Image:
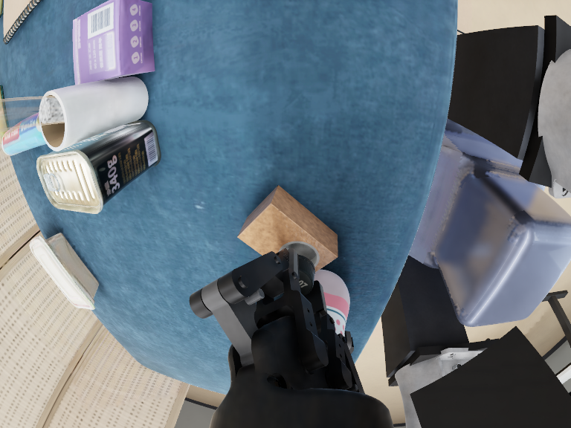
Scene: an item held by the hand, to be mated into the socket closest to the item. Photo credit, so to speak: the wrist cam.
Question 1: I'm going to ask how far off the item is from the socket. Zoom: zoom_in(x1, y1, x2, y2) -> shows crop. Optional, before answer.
zoom_in(250, 200, 350, 300)
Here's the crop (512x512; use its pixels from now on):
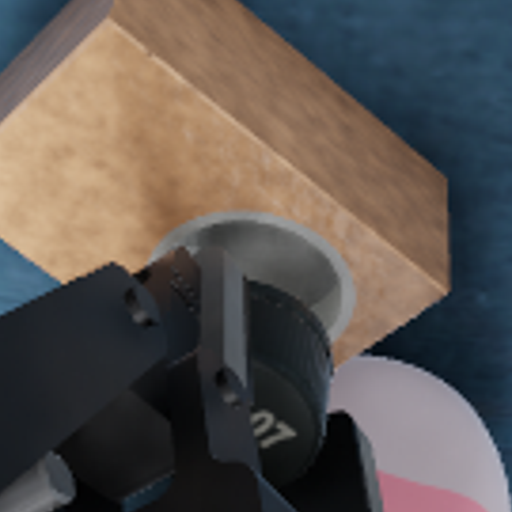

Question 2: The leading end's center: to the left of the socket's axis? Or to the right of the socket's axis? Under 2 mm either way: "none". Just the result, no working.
none

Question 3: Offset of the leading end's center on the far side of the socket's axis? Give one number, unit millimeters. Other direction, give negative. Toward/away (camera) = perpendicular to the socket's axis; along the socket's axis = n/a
-4.4

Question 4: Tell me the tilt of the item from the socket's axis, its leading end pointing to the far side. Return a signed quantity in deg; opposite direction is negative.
8.6

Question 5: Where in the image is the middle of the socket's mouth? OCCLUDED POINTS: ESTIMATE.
(249, 293)

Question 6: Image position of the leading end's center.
(238, 356)

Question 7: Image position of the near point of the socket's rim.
(260, 222)

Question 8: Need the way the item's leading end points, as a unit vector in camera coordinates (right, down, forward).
[0.15, -0.41, 0.90]

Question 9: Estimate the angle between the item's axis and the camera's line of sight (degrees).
37.4

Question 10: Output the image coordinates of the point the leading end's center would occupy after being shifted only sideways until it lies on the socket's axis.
(235, 374)

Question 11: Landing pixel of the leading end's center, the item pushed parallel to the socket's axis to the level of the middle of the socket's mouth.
(252, 275)
